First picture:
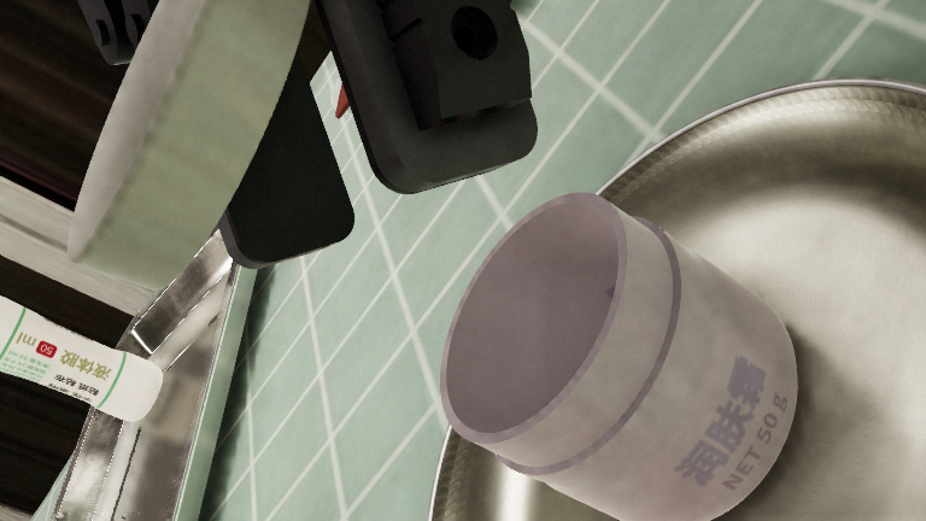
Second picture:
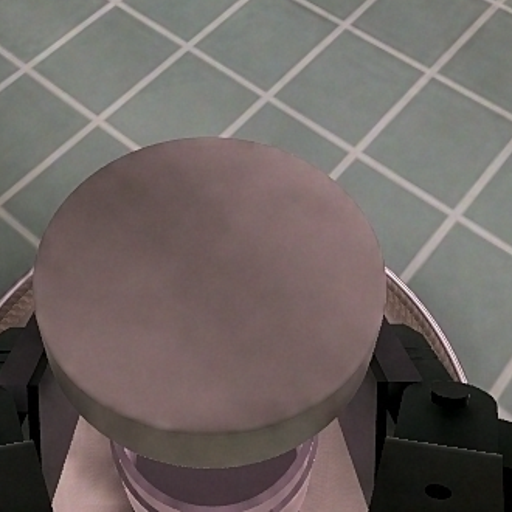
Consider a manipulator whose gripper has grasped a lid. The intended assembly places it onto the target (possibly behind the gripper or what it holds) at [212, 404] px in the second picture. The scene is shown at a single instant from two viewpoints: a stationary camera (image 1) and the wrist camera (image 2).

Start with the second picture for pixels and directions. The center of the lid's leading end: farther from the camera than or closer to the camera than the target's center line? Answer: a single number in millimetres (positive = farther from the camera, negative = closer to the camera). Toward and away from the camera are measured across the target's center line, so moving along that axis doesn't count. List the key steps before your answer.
The second picture: leading end at (209, 304), target at (212, 404)
The first picture: leading end at (224, 112), target at (524, 312)
Let g be the gap along the axis, d the offset away from the second picture's camera, and s the offset to the right in the second picture
s ≈ 0.2 mm
In the second picture it looks 15.3 mm out along the axis: 0.34 g + 0.94 d = 15.3
In the first picture it looks 49.8 mm out along the axis: 0.86 g - 0.22 d + 0.47 s = 49.8
Solving: g = 56.7 mm, d = -4.2 mm
Final answer: -4.2
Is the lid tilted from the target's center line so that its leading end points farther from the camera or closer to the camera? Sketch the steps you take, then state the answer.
Leading end at (209, 304)
10 mm back along its center line: (209, 268)
If it were straight, that would be at (207, 273)
The difference has a component of 5.7 px farther from the camera
At about 5.89 px/mm, that's 5.7 / 5.89 = 1.0 mm
Its tail end leans asin(1.0 / 10) = 6° that way, so its leading end points closer to the camera
Final answer: Closer
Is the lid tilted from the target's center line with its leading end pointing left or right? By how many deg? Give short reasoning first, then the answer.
Leading end at (209, 304)
10 mm back along its center line: (209, 268)
If it were straight, that would be at (207, 273)
The difference has a component of 1.4 px right
At about 6.64 px/mm, that's 1.4 / 6.64 = 0.2 mm
Its tail end leans asin(0.2 / 10) = 1° that way, so its leading end points left
Final answer: 1° left
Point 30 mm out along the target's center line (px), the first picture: (373, 228)
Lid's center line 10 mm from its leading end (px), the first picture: (155, 81)
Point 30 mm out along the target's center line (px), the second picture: (209, 347)
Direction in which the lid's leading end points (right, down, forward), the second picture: [0.01, 0.69, 0.73]
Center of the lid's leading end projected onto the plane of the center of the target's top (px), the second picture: (214, 424)
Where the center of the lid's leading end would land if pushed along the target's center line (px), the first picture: (530, 288)
